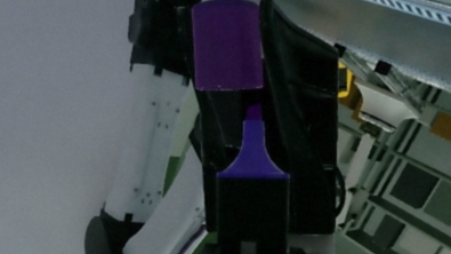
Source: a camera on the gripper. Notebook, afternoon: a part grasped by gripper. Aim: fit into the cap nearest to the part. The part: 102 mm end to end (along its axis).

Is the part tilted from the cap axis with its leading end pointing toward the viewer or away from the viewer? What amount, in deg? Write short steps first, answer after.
If it were straight, the part would be seen about 87° from end-on
It's seen about 79° from end-on
Its back end leans 87 - 79 = 8° toward the viewer, so its leading end points away from the viewer
So: away, 8°
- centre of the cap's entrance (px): [229, 87]
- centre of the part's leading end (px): [254, 103]
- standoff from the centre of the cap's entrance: 7.1 mm
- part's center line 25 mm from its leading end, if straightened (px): [256, 170]
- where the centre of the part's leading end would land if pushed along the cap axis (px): [253, 83]
